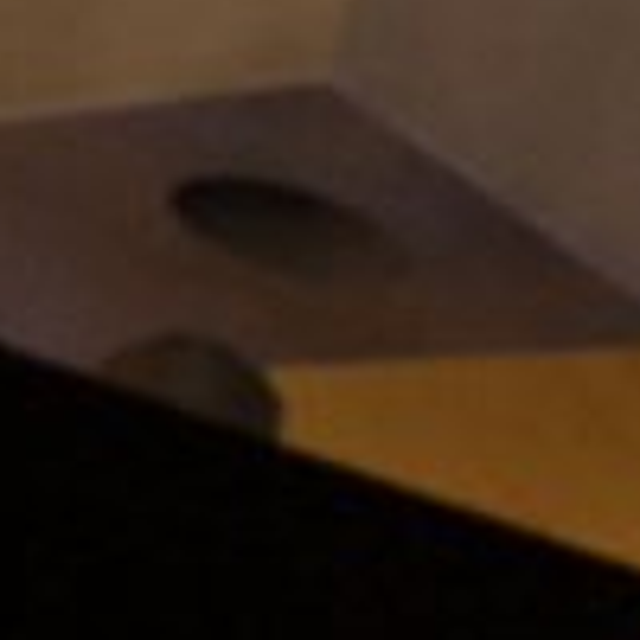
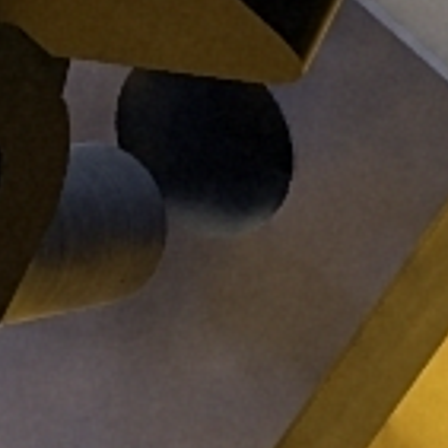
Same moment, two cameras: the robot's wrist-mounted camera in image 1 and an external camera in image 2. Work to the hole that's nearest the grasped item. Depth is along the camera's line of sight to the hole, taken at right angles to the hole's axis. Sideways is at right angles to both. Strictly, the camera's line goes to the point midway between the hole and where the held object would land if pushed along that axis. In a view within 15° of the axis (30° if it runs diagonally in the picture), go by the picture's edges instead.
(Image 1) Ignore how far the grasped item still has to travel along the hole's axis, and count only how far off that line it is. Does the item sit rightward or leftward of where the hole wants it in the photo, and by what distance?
Leftward, 2.6 mm

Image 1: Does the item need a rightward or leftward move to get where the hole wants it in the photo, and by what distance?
Rightward, 2.6 mm

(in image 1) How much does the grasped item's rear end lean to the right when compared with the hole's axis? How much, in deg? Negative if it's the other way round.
3

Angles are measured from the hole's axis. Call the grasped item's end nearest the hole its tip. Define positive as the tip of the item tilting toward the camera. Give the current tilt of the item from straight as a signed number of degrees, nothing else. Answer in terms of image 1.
-15

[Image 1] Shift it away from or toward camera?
Toward

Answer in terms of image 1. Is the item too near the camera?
No
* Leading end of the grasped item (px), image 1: (193, 375)
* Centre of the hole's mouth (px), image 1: (291, 233)
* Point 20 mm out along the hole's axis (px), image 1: (179, 597)
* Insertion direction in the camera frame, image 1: [0.30, -0.88, 0.36]
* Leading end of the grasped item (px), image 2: (107, 221)
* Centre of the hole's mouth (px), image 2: (203, 141)
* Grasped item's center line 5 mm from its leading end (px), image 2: (67, 228)
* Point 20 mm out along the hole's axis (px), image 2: (35, 252)
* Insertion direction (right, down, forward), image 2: [0.50, -0.35, 0.79]
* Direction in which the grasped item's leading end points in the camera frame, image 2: [0.46, -0.09, 0.88]
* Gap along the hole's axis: 8.0 mm
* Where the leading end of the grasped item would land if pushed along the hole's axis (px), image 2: (172, 177)
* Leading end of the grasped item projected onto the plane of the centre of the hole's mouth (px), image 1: (237, 234)
